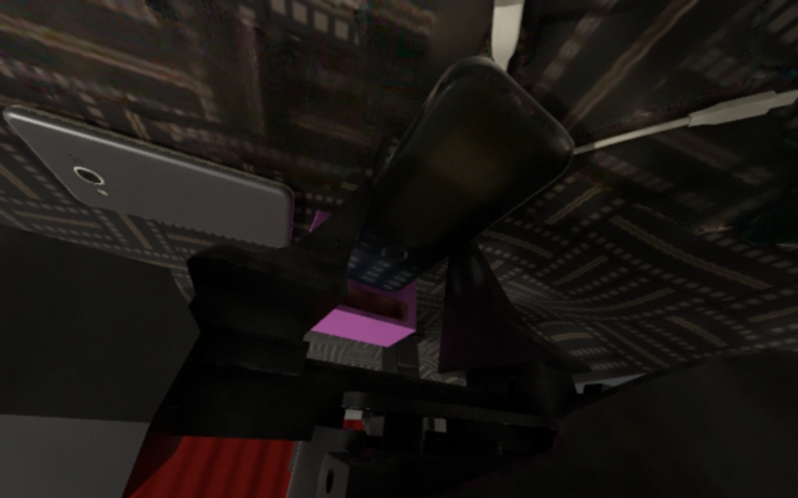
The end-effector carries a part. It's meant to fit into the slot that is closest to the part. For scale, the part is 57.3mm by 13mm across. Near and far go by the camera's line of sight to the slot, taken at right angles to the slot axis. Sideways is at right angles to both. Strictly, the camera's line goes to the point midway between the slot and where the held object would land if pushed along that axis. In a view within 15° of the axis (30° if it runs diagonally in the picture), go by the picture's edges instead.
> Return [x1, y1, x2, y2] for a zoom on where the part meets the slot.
[270, 0, 640, 370]
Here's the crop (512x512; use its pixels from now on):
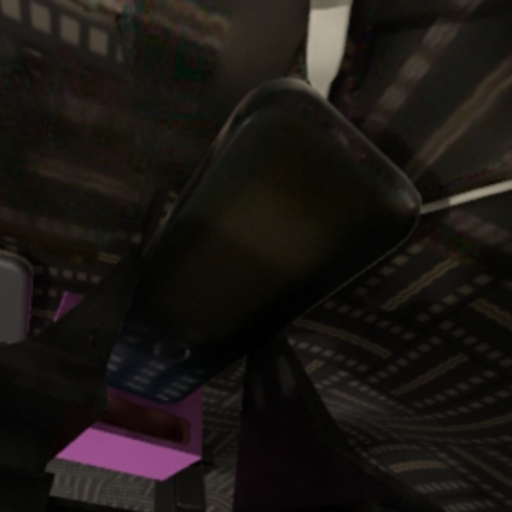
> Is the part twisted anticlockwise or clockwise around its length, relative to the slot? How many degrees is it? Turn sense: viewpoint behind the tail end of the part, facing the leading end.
Clockwise, 1 degree
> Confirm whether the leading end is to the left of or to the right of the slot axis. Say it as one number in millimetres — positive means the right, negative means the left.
-14.3
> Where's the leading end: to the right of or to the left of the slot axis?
Left
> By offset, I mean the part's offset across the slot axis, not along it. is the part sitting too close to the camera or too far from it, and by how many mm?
too far from the camera, 9.9 mm
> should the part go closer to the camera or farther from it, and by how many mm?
closer to the camera, 9.9 mm
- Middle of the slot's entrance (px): [133, 417]
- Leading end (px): [126, 383]
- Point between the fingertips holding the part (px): [198, 293]
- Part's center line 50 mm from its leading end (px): [175, 333]
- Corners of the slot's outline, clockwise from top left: [80, 388], [184, 419], [183, 443], [73, 414]
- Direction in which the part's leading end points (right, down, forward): [-0.52, 0.50, 0.69]
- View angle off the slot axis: 32 degrees
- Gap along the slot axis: 3.7 mm
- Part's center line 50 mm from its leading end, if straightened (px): [169, 328]
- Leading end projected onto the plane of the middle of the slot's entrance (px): [123, 386]
